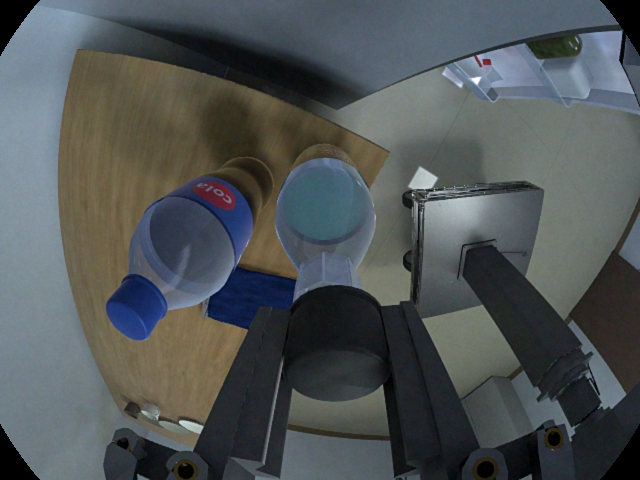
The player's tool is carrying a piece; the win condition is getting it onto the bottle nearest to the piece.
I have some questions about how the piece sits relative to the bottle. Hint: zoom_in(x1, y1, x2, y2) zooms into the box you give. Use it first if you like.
zoom_in(260, 260, 440, 440)
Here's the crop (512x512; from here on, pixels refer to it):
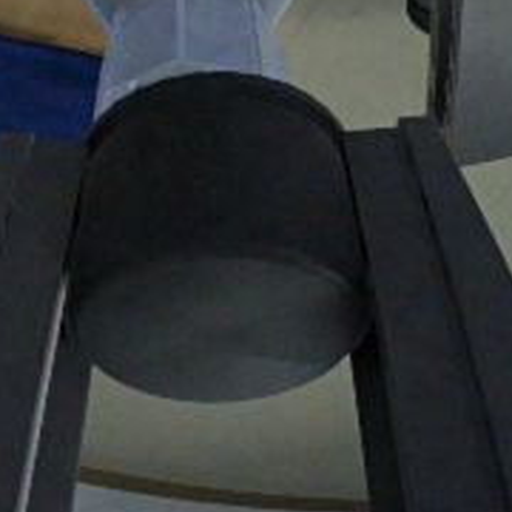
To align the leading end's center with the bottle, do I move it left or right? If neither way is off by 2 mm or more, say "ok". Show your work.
Leading end at (215, 181), bottle at (192, 142)
Gap along the axis ≈ 10.0 mm
Pushed straight on, it lands at (212, 132)
Its miss has a component of 20.0 px right
Scale that way ≈ 6.8 px/mm
Offset = 20.0 / 6.8 = 2.9 mm
Answer: Left
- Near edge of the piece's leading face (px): (211, 70)
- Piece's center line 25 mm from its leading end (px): (219, 335)
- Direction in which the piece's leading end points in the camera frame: [0.02, -0.45, 0.89]
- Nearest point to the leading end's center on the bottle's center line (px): (194, 190)
